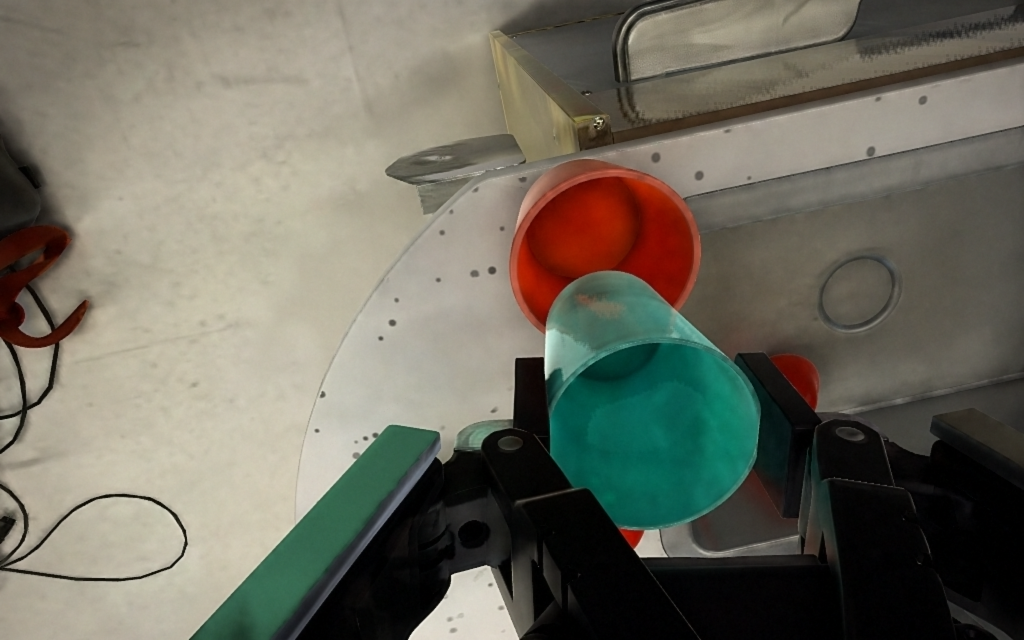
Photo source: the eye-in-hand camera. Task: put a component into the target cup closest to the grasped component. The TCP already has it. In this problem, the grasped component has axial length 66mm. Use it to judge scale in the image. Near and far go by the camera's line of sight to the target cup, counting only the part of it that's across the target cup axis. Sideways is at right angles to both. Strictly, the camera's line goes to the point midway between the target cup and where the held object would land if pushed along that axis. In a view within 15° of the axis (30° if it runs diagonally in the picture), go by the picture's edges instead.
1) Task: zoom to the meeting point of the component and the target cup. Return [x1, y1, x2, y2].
[330, 110, 810, 590]
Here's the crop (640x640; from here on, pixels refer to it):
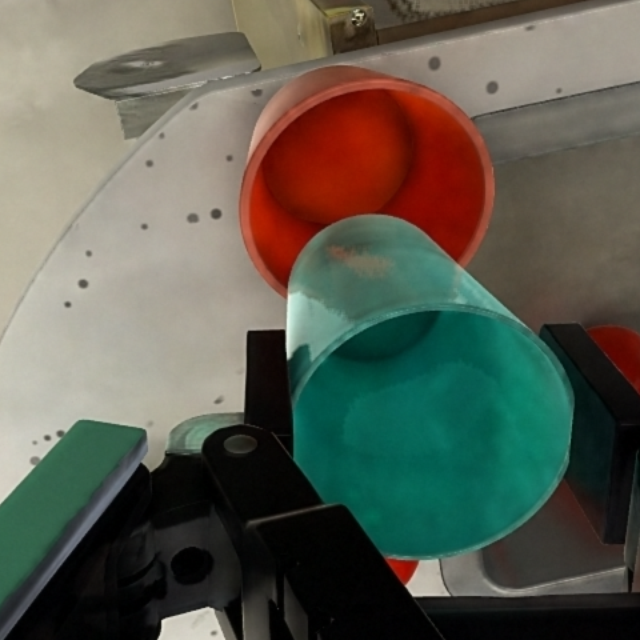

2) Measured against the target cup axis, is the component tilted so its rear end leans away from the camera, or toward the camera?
toward

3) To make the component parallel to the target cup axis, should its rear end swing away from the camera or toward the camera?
away

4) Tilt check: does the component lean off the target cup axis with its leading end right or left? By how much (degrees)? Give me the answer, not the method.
right, 0.9°

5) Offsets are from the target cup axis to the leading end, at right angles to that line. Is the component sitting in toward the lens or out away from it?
out

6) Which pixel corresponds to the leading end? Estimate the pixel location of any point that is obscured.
(367, 289)

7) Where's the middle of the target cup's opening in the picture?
(368, 207)

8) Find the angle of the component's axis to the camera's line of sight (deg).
23.9°

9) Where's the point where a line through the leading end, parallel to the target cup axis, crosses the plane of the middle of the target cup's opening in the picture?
(363, 280)

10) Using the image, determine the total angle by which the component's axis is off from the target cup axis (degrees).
5.8°
